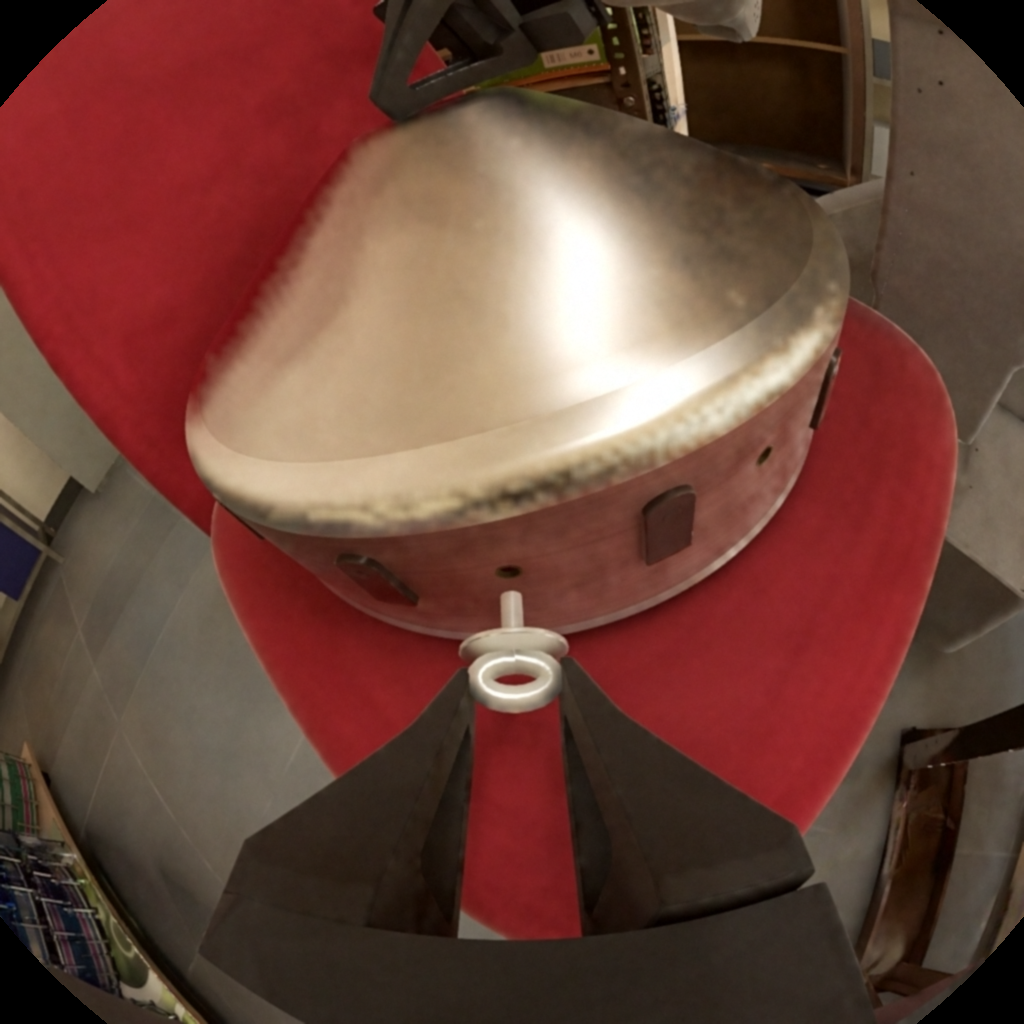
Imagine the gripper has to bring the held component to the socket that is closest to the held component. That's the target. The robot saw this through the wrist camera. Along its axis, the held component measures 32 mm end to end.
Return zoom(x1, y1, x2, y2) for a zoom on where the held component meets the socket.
zoom(370, 490, 580, 700)
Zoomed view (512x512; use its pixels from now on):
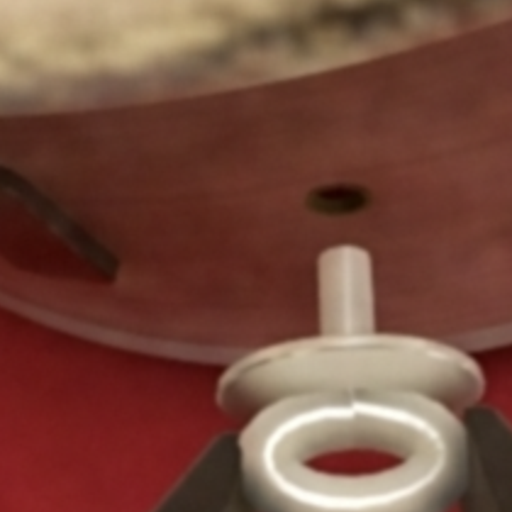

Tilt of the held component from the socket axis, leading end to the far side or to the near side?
Far side

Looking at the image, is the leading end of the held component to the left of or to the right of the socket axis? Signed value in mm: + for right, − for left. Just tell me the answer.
0.2

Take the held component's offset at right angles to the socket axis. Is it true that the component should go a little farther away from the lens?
Yes

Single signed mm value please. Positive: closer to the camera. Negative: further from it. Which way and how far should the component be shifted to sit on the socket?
-2.9

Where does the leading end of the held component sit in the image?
(344, 258)

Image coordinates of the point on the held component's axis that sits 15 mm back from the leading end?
(350, 385)

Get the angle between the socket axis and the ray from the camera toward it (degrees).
64.1

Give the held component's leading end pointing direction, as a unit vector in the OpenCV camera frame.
[-0.04, -0.77, 0.63]

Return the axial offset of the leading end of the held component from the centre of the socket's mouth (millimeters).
8.4

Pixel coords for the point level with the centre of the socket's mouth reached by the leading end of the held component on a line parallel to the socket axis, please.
(339, 190)
